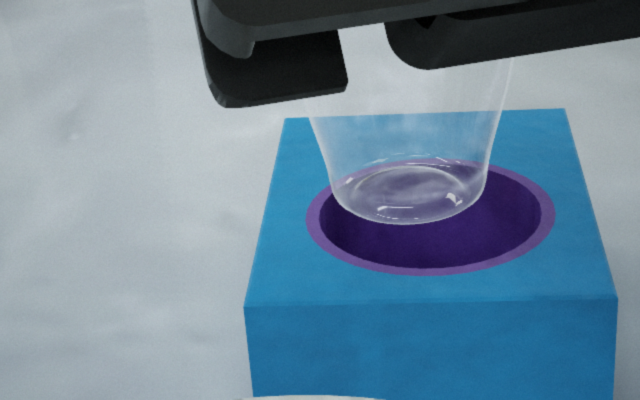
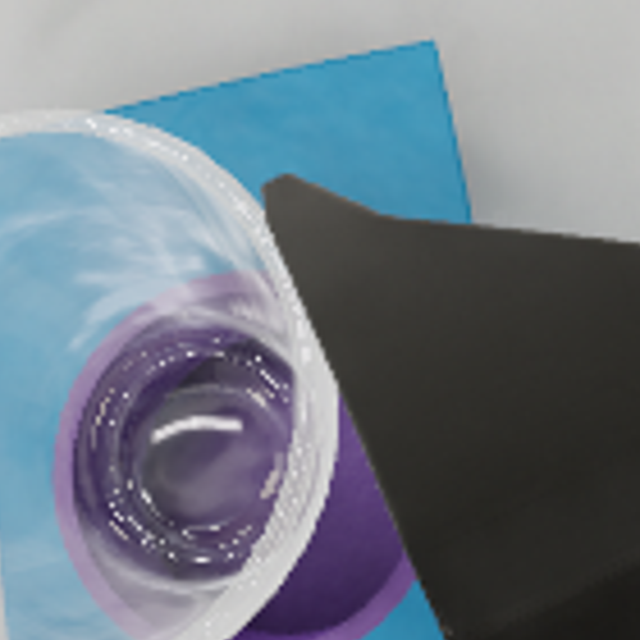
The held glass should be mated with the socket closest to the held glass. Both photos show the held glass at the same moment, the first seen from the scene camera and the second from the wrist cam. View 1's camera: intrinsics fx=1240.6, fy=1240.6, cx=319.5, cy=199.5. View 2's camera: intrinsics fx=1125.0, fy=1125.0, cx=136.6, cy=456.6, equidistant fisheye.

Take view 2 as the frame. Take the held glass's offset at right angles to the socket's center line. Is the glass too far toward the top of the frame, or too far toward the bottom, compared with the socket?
Too far toward the top

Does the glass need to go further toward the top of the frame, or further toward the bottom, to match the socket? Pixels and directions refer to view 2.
Further toward the bottom

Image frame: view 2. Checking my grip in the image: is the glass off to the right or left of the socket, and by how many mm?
Left, 5 mm
